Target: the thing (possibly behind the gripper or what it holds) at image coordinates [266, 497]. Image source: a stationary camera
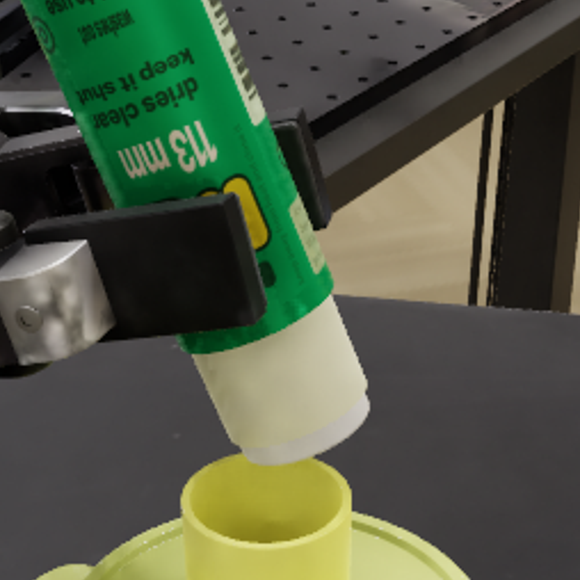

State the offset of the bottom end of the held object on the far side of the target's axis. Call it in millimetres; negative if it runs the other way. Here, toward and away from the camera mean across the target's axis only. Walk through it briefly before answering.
Lower end at (307, 431), target at (266, 497)
Gap along the axis ≈ 7.9 mm
Pushed straight in, it lands at (307, 467)
Its miss has a component of 29.7 px to the far side
Scale that way ≈ 3.09 px/mm
Offset = 29.7 / 3.09 = 9.6 mm
So: 9.6
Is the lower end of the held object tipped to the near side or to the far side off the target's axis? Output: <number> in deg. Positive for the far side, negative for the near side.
-9
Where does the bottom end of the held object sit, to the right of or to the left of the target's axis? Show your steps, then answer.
Lower end at (307, 431), target at (266, 497)
Gap along the axis ≈ 7.9 mm
Pushed straight in, it lands at (307, 467)
Its miss has a component of 42.1 px right
Scale that way ≈ 5.45 px/mm
Offset = 42.1 / 5.45 = 7.7 mm
So: right
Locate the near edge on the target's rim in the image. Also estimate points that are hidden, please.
(265, 543)
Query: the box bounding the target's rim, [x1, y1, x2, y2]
[190, 455, 341, 542]
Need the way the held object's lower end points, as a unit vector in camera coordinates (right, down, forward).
[0.37, 0.85, 0.38]
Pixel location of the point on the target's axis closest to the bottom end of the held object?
(265, 461)
